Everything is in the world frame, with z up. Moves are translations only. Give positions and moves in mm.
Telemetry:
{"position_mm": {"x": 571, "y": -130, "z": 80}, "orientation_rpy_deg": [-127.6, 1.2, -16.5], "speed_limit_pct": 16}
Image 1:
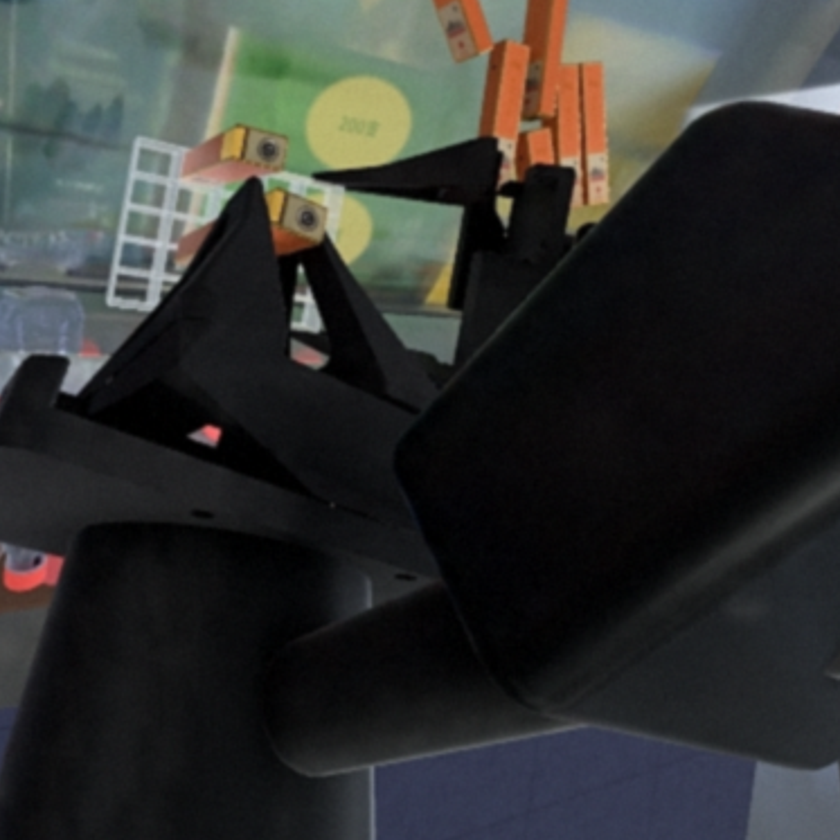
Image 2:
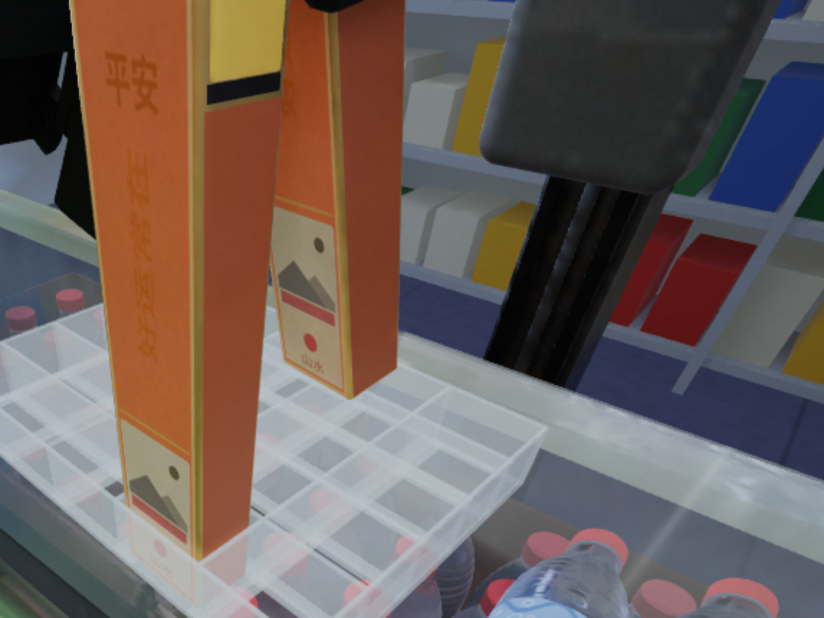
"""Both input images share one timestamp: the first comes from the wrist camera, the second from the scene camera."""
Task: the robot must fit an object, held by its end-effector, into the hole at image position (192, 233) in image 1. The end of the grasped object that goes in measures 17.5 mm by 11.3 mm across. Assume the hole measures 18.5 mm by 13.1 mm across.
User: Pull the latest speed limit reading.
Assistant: 16%
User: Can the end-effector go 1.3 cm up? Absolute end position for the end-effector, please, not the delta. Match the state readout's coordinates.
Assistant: {"x": 571, "y": -130, "z": 93}
